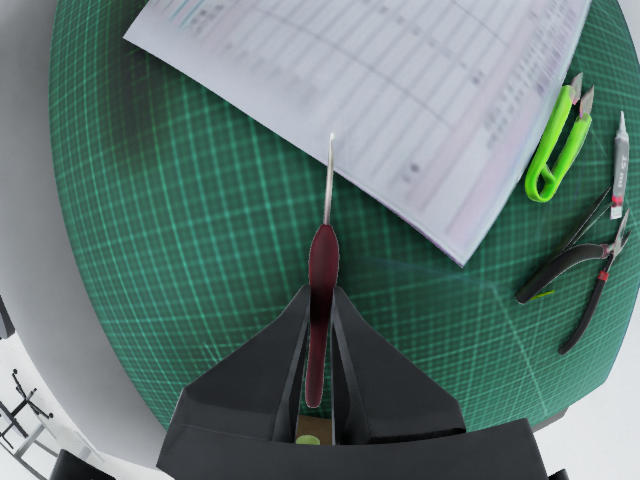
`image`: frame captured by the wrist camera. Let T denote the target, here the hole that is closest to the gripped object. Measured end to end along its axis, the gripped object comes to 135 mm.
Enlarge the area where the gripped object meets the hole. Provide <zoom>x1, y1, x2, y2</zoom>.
<zoom>250, 360, 350, 460</zoom>
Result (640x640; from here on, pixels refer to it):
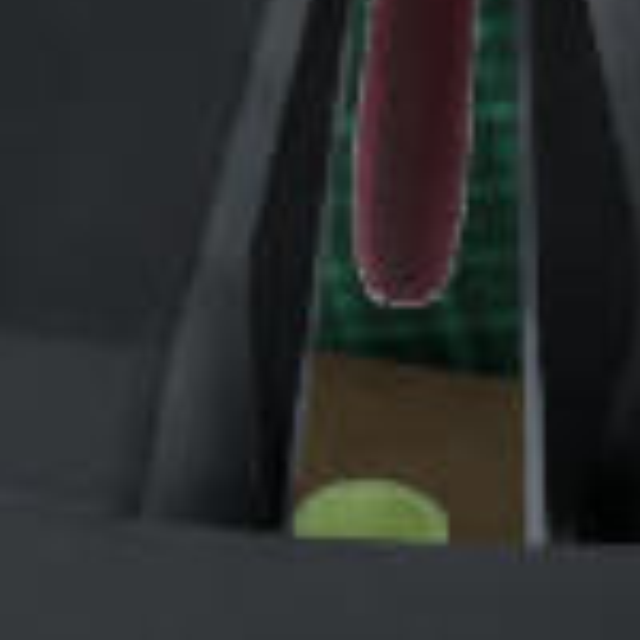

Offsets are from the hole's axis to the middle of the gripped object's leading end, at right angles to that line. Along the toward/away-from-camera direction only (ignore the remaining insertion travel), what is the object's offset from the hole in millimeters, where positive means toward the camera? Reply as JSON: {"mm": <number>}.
{"mm": -6.8}

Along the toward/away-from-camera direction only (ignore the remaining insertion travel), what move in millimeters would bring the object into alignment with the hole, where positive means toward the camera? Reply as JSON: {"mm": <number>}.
{"mm": 6.8}

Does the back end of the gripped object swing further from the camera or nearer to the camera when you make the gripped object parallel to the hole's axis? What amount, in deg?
0°

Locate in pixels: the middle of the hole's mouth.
[370, 530]

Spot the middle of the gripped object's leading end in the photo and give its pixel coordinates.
[402, 293]

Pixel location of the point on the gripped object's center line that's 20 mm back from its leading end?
[415, 135]

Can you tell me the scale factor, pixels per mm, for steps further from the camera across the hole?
8.3

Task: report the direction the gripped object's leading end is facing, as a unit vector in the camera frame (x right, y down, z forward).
[-0.06, 0.96, 0.26]

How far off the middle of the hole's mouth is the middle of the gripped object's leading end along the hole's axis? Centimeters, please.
2.93 cm

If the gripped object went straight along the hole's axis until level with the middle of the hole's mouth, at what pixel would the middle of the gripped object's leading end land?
[393, 475]

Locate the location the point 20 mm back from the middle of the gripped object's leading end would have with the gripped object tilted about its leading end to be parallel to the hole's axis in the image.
[411, 135]
